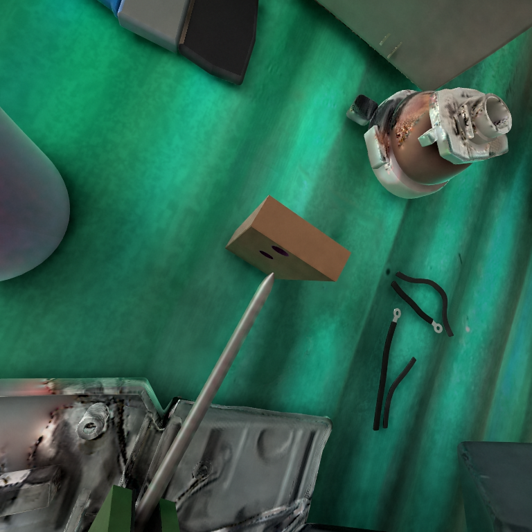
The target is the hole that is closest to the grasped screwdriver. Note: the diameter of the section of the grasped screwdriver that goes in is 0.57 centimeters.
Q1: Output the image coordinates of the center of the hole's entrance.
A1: [280, 251]
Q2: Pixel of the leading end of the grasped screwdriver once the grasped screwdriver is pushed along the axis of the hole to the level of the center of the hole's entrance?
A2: [284, 253]
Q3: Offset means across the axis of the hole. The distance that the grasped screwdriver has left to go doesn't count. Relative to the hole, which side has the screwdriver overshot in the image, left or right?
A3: Right
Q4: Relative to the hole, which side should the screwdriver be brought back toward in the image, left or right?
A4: Left
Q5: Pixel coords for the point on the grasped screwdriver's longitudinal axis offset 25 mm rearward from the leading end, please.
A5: [246, 322]
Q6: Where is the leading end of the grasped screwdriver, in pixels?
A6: [273, 273]
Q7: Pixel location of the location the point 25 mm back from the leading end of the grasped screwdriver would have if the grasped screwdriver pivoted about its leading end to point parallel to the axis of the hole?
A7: [245, 322]
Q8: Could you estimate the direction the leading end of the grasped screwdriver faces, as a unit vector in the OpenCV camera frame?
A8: [0.47, -0.84, 0.27]
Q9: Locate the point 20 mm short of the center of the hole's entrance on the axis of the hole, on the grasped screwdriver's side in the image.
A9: [258, 288]
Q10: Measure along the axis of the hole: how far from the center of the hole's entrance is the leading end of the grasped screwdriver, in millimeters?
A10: 10.4 mm
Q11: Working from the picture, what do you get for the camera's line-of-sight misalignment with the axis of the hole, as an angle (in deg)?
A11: 76
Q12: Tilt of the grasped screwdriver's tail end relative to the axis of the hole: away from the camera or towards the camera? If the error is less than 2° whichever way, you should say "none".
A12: Towards
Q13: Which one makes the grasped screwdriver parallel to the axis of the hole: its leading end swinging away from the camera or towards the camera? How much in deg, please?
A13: 5° towards
